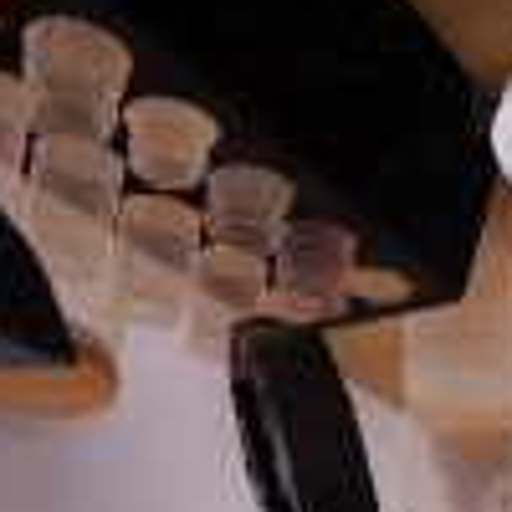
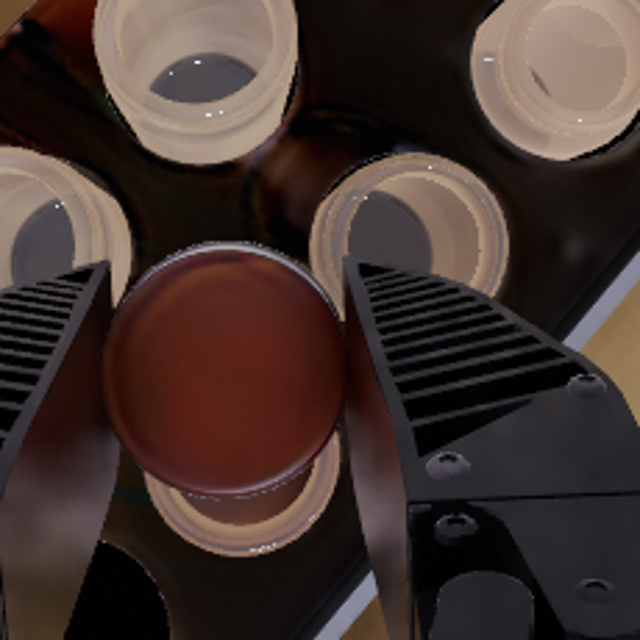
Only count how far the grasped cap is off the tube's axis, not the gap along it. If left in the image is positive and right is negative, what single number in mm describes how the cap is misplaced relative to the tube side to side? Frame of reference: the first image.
+14.2 mm

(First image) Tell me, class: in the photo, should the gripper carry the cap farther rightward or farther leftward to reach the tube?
It should carry it farther rightward.
